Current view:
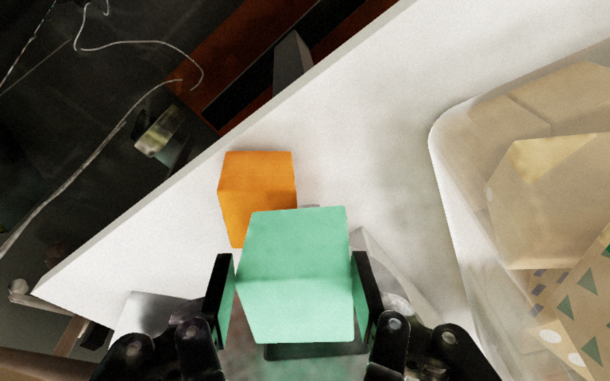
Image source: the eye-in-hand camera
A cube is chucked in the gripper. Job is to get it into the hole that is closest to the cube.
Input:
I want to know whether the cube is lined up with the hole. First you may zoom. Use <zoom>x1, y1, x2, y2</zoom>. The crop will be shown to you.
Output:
<zoom>180, 161, 400, 381</zoom>
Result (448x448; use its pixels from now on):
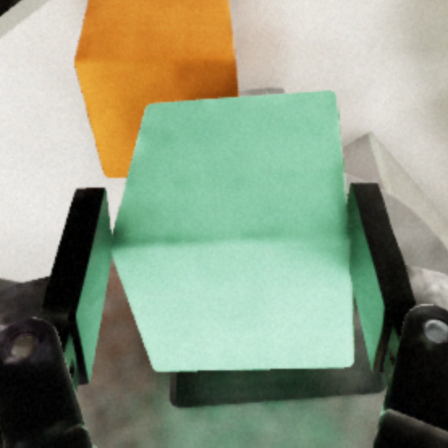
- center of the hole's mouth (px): [272, 306]
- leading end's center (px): [255, 289]
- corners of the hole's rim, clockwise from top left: [178, 238], [355, 225], [390, 392], [167, 409]
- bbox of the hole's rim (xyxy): [167, 225, 390, 409]
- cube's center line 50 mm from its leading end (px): [230, 185]
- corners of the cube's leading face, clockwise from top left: [178, 225], [341, 217], [353, 369], [153, 373]
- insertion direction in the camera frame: [0.06, 0.79, 0.61]
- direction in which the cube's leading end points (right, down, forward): [0.14, 0.79, 0.60]
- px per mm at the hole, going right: 3.1
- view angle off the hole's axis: 31°
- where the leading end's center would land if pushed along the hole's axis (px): [256, 298]

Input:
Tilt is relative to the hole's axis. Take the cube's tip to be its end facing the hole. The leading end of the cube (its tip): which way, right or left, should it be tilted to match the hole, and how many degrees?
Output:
Left, 4°

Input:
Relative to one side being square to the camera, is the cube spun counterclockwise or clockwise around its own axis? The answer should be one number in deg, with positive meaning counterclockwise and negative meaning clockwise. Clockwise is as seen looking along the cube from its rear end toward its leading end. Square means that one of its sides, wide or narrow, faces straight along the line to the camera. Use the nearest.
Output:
-14

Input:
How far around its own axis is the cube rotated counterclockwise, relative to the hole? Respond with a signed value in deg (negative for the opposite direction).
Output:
-5

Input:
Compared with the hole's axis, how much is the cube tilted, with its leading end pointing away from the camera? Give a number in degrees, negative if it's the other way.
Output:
-1

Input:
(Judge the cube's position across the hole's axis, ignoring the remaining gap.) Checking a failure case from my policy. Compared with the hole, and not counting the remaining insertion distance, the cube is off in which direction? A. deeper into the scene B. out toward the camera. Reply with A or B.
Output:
A
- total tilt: 4°
